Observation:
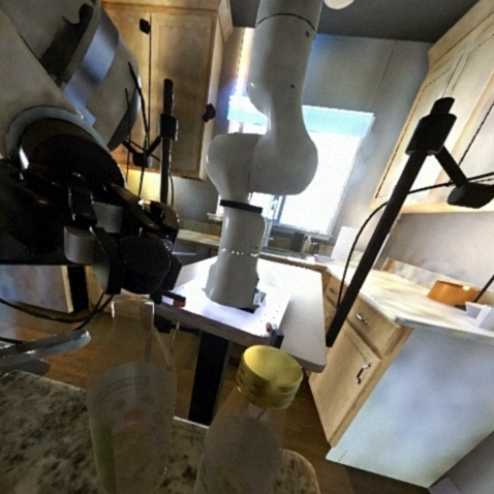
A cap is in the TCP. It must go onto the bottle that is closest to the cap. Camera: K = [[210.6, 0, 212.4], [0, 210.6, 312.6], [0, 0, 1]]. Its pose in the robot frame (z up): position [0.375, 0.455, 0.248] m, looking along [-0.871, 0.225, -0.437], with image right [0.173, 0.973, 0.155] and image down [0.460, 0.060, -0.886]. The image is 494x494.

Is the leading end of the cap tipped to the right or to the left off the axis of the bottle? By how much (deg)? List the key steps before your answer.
Leading end at (136, 275)
10 mm back along its center line: (141, 264)
If it were straight, that would be at (136, 258)
The difference has a component of 4.9 px to the right
At about 1.82 px/mm, that's 4.9 / 1.82 = 2.7 mm
Its back end leans asin(2.7 / 10) = 16° that way, so its leading end points to the left
Answer: Left, 16 degrees

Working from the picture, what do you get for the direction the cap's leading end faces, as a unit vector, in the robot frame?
[-0.43, -0.33, -0.84]

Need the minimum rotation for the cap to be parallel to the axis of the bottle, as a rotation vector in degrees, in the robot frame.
[20, -26, 0]

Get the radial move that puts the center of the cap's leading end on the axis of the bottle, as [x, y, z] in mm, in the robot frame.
[1.2, -1.7, 0.0]

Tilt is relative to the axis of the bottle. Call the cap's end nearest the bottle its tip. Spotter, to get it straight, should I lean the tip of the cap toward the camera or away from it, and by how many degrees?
Toward the camera, 29°
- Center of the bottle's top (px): (133, 302)
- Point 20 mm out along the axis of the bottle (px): (133, 272)
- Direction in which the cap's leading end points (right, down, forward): [-0.53, 0.53, 0.67]
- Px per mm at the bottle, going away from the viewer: 0.7
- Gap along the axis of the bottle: 17.9 mm
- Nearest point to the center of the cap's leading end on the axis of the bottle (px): (133, 275)
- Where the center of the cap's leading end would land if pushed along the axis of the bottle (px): (136, 301)
